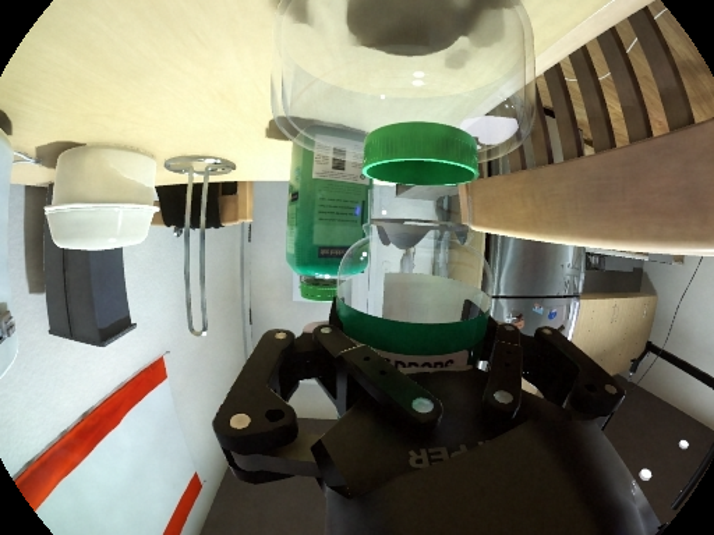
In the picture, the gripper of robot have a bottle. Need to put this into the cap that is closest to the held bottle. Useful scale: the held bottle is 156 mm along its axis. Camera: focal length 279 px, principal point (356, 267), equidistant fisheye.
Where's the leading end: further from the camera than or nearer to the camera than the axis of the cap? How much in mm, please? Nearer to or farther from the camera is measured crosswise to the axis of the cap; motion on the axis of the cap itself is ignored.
Can't tell exactly from this view: probably between 7.0 mm nearer and 7.0 mm further. I'd look again from closer, or from another side.
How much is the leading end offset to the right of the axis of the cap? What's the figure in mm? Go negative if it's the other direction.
0.2
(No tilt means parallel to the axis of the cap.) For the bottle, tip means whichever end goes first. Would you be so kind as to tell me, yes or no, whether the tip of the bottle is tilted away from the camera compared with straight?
No
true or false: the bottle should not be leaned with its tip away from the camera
false
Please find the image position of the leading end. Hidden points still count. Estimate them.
(420, 192)
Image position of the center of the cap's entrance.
(420, 173)
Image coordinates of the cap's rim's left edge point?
(366, 172)
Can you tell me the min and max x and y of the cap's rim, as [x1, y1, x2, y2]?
[366, 159, 475, 184]
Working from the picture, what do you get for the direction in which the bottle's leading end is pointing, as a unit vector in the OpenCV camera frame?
[0.02, -0.97, -0.23]
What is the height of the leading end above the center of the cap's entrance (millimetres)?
10.4
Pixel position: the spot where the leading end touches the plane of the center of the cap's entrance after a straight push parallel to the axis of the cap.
(421, 171)
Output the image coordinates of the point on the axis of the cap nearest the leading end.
(419, 193)
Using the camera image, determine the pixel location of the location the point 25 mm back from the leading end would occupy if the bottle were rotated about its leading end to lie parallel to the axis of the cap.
(417, 243)
